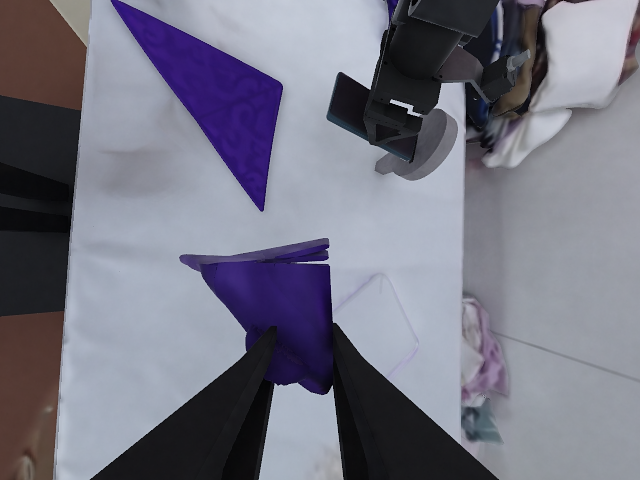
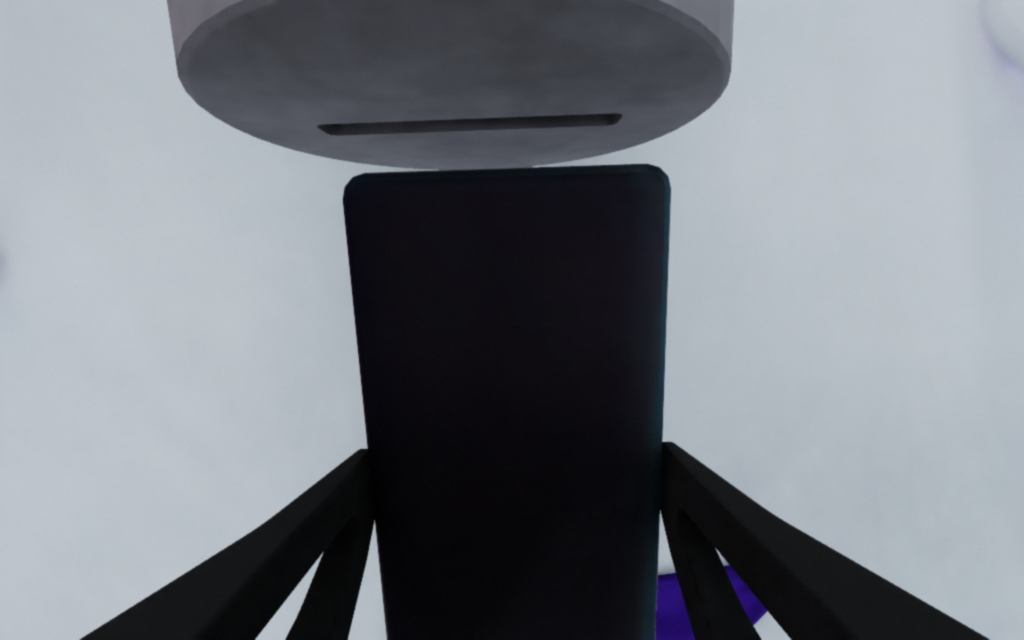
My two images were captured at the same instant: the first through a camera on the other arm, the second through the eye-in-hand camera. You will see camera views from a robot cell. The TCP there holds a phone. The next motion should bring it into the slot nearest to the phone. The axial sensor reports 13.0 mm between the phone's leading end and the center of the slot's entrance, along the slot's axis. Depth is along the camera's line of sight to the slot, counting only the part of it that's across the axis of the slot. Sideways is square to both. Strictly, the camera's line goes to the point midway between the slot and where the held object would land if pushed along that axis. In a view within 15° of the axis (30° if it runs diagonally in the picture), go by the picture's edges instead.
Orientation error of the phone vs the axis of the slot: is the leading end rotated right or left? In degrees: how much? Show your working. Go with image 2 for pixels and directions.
Leading end at [506, 169]
50 mm back along its center line: [513, 385]
If it were straight, that would be at [513, 386]
The difference has a component of 0.3 px left
At about 4.13 px/mm, that's 0.3 / 4.13 = 0.1 mm
Its rear end leans asin(0.1 / 50) = 0° that way
Answer: 0 deg

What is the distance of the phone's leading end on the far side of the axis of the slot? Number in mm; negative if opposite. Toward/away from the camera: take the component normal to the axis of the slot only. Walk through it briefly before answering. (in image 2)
Image 2: leading end at [506, 169], slot at [470, 125]
Image 1: leading end at [413, 141], slot at [414, 143]
Let g be the gap along the axis, d the offset away from image 2's camera, and s the offset to the right in image 2
s ≈ 7.8 mm
In image 2 it looks 9.1 mm out along the axis: 0.96 g + 0.27 d - 0.01 s = 9.1
In image 1 it looks -1.8 mm across the axis (down is positive): 0.64 d + 0.76 s = -1.8
Solving: g = 13.0 mm, d = -12.1 mm
Answer: -12.1

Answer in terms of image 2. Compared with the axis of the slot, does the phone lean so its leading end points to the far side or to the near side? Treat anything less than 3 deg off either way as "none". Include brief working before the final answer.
If it were straight, the phone would be seen about 79° from end-on
It's seen about 81° from end-on
Its rear end leans 81 - 79 = 2° to the far side, so its leading end points to the near side
Answer: none
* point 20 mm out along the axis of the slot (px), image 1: [406, 138]
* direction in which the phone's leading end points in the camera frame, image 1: [0.91, 0.25, 0.34]
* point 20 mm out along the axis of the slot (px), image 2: [474, 209]
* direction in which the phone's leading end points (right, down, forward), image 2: [-0.03, -0.98, -0.18]
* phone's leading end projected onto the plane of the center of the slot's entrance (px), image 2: [503, 107]
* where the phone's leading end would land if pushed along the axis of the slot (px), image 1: [419, 145]

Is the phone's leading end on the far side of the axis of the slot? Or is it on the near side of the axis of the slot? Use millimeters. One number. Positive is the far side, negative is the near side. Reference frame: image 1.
-14.2
